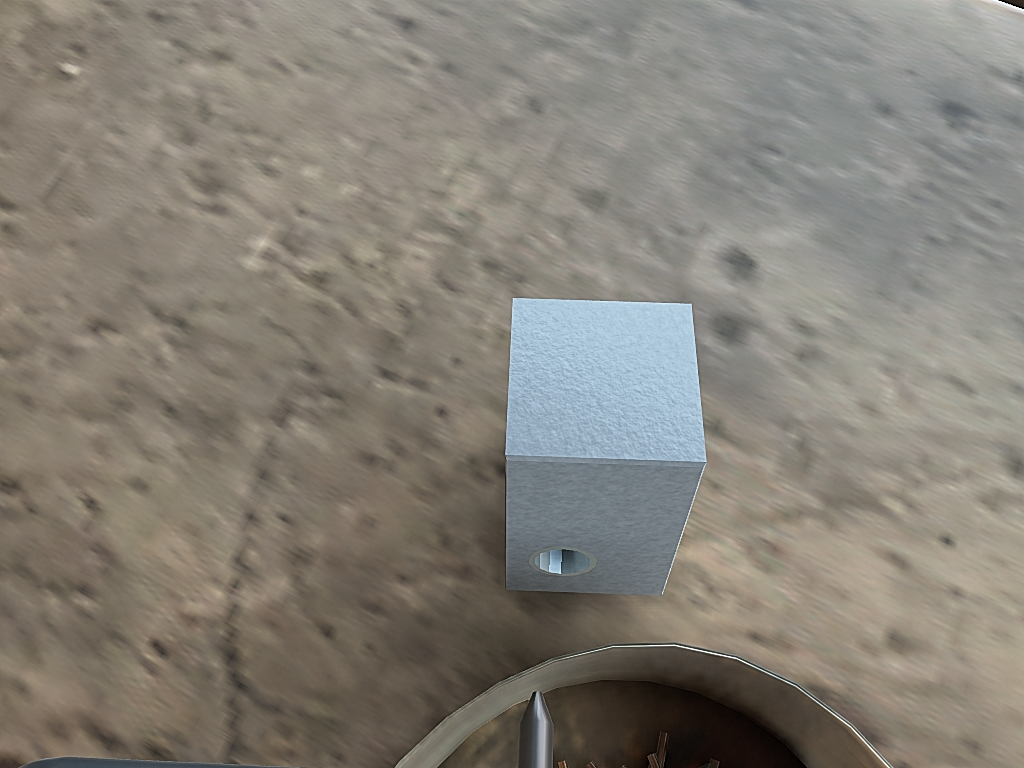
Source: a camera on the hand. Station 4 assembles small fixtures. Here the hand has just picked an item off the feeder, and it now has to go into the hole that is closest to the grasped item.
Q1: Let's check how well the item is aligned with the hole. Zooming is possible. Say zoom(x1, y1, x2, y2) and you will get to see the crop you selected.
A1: zoom(360, 430, 690, 760)
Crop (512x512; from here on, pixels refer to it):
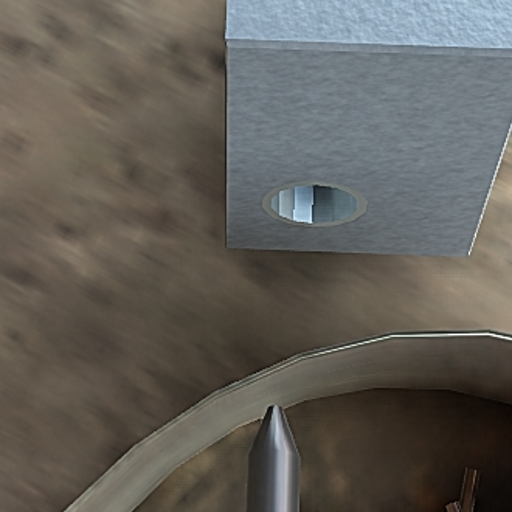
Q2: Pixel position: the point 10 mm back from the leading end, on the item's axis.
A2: (272, 499)
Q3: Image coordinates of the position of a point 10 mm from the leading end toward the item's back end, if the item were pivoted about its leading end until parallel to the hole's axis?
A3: (273, 499)
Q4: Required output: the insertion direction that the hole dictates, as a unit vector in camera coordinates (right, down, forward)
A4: [0.04, -0.81, 0.59]
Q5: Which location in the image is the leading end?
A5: (275, 407)
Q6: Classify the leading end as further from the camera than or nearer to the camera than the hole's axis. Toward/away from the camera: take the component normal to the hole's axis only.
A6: Nearer
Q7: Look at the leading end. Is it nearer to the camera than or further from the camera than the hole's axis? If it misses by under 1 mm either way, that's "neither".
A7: Nearer
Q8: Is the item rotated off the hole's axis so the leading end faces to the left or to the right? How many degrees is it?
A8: Right, 0.5°
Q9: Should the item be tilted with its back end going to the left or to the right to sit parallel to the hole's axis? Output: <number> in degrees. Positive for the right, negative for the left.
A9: 0.5
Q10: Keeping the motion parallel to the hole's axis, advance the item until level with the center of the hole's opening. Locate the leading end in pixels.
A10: (280, 175)
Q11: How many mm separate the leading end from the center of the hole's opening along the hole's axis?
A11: 28.8 mm
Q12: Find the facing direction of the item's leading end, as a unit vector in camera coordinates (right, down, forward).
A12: [0.05, -0.80, 0.60]
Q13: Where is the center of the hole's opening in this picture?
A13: (314, 204)
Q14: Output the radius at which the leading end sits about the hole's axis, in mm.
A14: 9.1 mm
